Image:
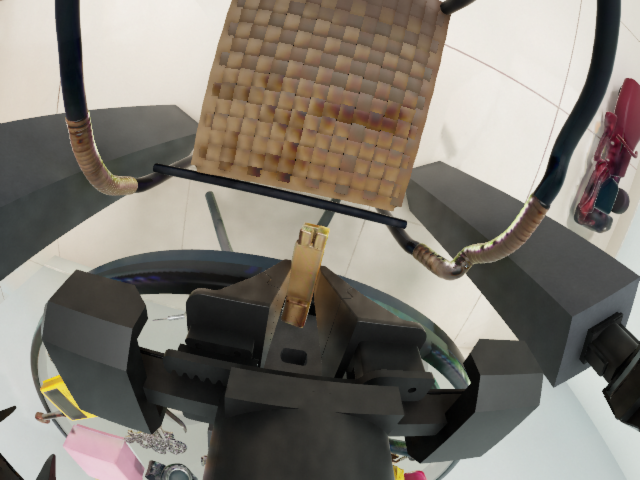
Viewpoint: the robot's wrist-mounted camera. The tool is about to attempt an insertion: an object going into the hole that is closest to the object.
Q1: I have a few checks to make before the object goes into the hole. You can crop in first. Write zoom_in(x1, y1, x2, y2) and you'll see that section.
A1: zoom_in(200, 200, 370, 370)
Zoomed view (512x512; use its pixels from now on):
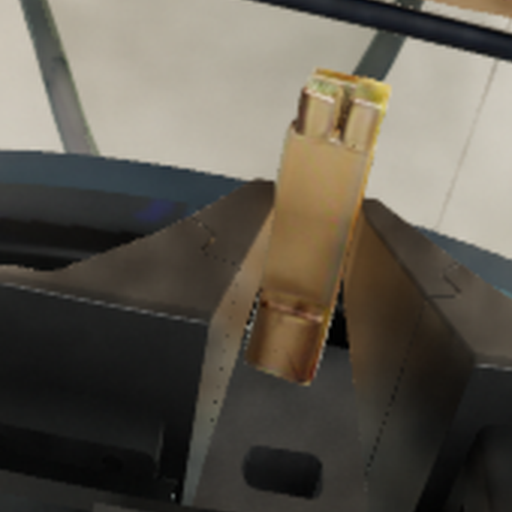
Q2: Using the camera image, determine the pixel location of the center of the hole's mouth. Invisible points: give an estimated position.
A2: (282, 471)
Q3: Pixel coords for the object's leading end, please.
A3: (281, 363)
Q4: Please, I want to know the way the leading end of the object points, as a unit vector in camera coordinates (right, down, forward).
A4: [-0.22, 0.86, 0.46]
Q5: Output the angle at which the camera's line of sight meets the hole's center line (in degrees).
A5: 46
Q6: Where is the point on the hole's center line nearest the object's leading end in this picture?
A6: (310, 365)
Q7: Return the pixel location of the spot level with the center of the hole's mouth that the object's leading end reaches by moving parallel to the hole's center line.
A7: (256, 470)
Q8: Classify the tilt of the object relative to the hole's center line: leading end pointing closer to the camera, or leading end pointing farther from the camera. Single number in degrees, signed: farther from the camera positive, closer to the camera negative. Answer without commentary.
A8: 5
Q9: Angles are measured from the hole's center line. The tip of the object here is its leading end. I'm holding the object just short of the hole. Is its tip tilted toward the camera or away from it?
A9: Away from the camera.
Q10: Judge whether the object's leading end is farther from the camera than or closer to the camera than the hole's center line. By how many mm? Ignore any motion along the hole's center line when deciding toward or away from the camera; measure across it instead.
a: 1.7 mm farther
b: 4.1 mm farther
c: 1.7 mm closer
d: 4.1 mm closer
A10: c
